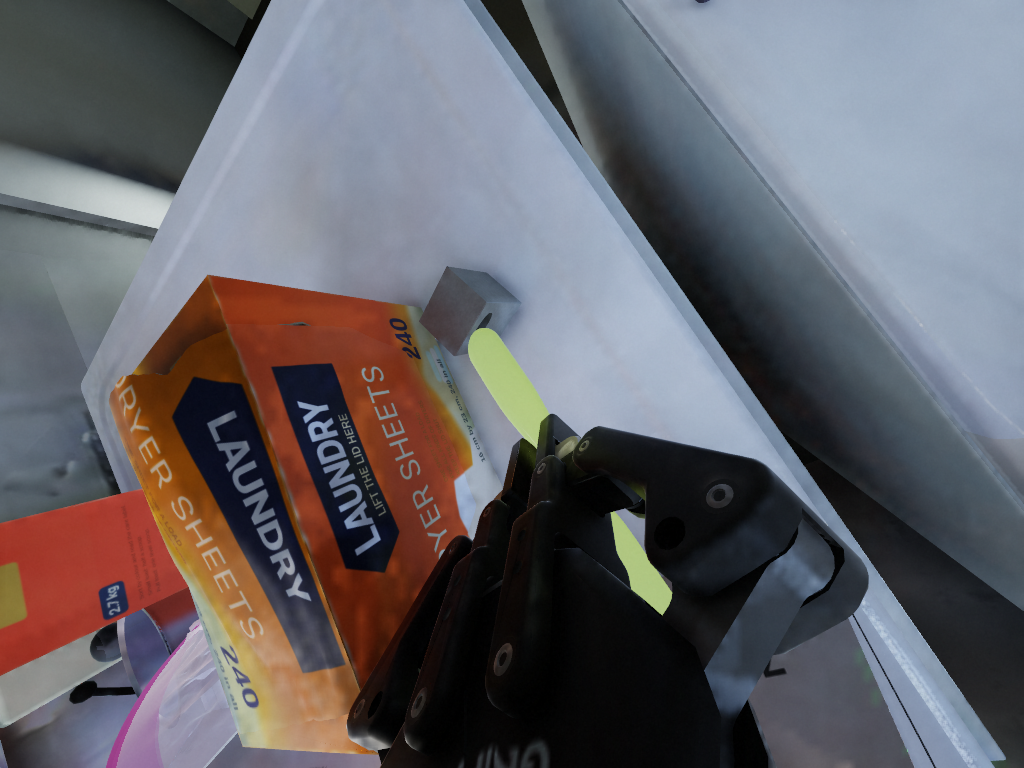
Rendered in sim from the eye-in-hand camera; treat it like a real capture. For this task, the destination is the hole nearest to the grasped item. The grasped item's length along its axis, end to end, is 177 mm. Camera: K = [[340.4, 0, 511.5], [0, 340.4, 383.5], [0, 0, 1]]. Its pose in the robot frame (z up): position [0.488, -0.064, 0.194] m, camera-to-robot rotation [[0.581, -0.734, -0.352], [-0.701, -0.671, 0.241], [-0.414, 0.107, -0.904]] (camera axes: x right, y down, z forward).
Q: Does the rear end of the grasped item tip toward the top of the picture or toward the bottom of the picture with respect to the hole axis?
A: down
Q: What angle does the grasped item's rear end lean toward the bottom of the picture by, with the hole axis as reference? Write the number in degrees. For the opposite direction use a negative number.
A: 12.2
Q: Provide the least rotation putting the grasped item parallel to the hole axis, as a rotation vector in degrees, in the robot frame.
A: [9, 0, 10]
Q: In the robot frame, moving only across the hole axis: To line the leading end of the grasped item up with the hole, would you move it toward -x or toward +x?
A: +x
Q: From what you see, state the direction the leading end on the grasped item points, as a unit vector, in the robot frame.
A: [0.17, 0.97, -0.15]
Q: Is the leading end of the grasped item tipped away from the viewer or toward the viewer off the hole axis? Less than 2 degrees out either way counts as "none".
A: away
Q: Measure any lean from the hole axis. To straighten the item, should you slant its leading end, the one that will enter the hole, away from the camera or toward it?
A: toward
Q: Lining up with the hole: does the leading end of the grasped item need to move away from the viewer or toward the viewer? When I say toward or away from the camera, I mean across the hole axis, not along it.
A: away
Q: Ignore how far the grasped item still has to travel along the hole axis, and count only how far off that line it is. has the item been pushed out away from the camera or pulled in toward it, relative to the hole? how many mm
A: pulled in toward the camera, 6.8 mm
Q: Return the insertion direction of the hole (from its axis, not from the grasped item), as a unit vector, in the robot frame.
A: [0.00, 1.00, 0.00]
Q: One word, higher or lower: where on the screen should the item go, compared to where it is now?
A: higher
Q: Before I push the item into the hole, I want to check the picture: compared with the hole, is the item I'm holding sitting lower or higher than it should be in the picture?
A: lower
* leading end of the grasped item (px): (474, 332)
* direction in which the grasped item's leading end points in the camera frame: [-0.52, -0.80, 0.31]
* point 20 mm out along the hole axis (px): (505, 353)
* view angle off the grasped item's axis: 61.4 degrees
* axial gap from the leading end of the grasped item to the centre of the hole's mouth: 0.0017 m
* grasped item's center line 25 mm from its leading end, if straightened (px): (507, 363)
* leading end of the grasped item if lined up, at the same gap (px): (482, 331)
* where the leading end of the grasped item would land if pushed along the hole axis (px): (472, 330)
